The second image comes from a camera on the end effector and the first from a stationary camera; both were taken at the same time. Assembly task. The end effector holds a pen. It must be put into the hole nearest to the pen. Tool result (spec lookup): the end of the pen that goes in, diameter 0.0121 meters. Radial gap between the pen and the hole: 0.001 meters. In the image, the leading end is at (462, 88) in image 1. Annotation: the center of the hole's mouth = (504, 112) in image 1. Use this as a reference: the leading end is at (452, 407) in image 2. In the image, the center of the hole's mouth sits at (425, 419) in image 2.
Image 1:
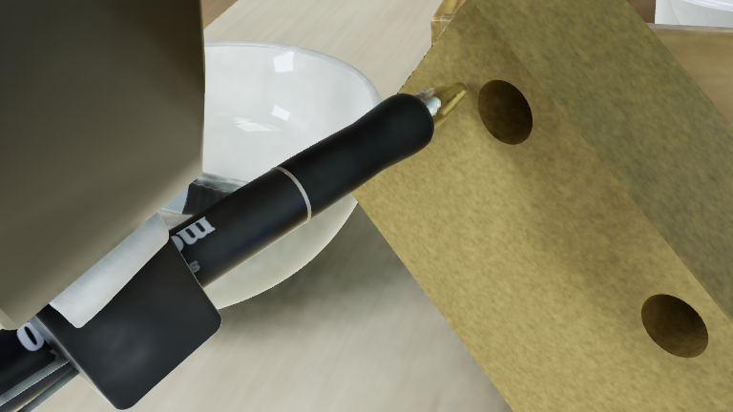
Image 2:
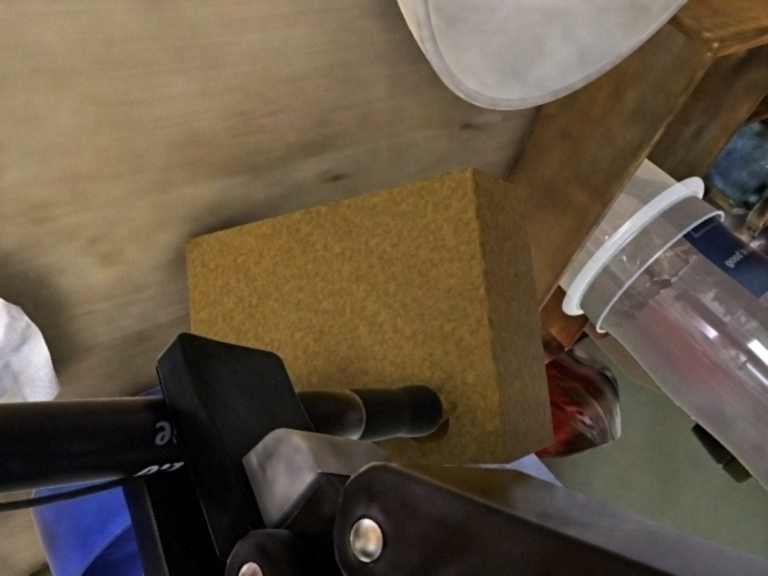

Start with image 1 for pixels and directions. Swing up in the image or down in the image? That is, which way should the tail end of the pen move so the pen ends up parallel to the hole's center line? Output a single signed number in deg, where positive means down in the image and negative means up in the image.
-3
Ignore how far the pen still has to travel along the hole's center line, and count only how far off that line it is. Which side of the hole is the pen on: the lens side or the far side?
the far side
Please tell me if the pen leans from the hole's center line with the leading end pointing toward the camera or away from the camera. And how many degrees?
3 deg toward
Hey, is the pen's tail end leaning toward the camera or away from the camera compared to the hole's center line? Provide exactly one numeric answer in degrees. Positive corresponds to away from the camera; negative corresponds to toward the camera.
3
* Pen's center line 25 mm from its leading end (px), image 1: (375, 142)
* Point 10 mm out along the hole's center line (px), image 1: (472, 131)
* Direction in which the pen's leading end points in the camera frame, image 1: [0.72, -0.48, 0.50]
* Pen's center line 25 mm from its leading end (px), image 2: (399, 411)
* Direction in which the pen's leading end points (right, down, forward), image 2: [0.56, 0.09, 0.82]
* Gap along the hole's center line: 2.1 mm
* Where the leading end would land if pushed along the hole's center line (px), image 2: (456, 406)
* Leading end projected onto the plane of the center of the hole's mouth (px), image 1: (469, 84)
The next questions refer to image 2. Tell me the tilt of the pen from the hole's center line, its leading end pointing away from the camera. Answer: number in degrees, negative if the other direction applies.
-1
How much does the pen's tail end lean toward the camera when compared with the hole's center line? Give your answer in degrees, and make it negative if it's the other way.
-1
